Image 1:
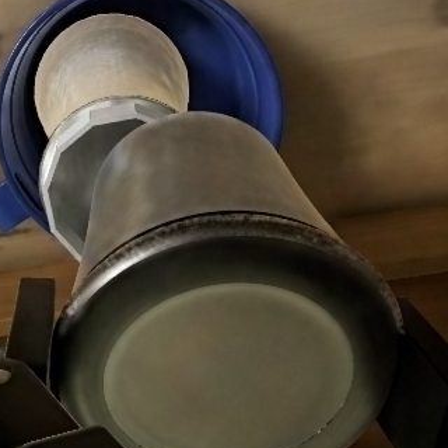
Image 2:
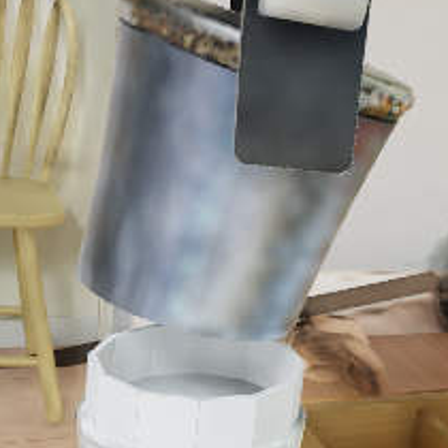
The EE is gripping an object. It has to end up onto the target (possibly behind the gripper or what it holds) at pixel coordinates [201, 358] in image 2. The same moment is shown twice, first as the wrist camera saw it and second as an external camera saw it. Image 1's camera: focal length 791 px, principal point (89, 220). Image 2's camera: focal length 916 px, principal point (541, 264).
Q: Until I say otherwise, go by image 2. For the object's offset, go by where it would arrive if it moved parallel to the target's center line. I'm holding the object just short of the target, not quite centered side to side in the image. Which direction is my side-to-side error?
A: Leftward.
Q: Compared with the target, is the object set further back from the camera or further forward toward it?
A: Further back
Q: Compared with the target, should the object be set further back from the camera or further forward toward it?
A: Further forward
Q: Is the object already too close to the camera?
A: No
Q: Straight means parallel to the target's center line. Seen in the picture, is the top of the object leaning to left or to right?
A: right
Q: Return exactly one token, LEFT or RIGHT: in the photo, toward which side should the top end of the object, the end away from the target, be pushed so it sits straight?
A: LEFT
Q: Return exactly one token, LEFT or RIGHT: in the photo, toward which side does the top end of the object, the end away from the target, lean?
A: RIGHT
